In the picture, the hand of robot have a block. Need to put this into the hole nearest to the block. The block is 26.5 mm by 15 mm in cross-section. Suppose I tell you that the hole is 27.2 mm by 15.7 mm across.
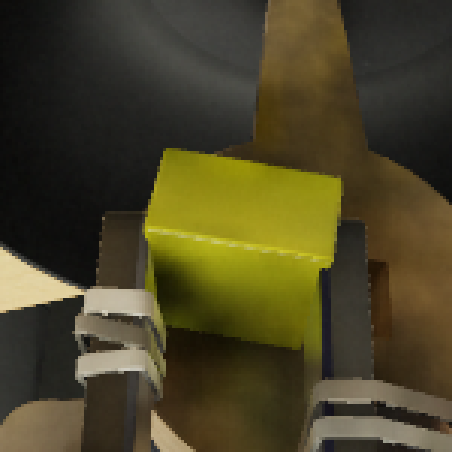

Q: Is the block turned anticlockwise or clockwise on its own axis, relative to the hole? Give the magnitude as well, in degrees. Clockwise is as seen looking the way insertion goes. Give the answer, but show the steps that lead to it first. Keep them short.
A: Across its leading end, its midline runs from (155, 285) to (306, 312)
Matched to the hole, that would run from (154, 295) to (306, 303)
So it's rolled about 8° clockwise
=> clockwise, 8°
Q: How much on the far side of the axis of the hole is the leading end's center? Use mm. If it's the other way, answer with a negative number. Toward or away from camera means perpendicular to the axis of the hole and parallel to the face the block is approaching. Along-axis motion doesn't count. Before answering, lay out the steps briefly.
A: Leading end at (230, 299), hole at (316, 294)
Gap along the axis ≈ 2.0 mm
Pushed straight in, it lands at (230, 304)
Its miss has a component of 32.9 px nearer to the camera
Scale that way ≈ 5.05 px/mm
Offset = 32.9 / 5.05 = 6.5 mm
=> -6.5
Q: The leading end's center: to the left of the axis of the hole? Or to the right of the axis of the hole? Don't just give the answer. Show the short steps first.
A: Leading end at (230, 299), hole at (316, 294)
Gap along the axis ≈ 2.0 mm
Pushed straight in, it lands at (230, 304)
Its miss has a component of 81.0 px to the left
Scale that way ≈ 5.66 px/mm
Offset = 81.0 / 5.66 = 14.3 mm
=> left
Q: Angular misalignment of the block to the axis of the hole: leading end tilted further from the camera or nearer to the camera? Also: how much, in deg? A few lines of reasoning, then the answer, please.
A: If it were straight, the block would be seen about 26° from end-on
It's seen about 28° from end-on
Its back end leans 28 - 26 = 2° further from the camera, so its leading end points nearer to the camera
=> nearer, 2°
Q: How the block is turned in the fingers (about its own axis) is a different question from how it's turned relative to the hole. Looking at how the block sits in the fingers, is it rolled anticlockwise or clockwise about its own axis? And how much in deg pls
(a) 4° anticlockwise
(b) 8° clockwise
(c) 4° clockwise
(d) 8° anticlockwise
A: b
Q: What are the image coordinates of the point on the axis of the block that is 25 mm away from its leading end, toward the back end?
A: (243, 218)
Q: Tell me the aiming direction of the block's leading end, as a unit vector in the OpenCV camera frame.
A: [-0.07, 0.44, 0.90]
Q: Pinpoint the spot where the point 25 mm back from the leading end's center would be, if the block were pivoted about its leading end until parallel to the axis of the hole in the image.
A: (243, 224)
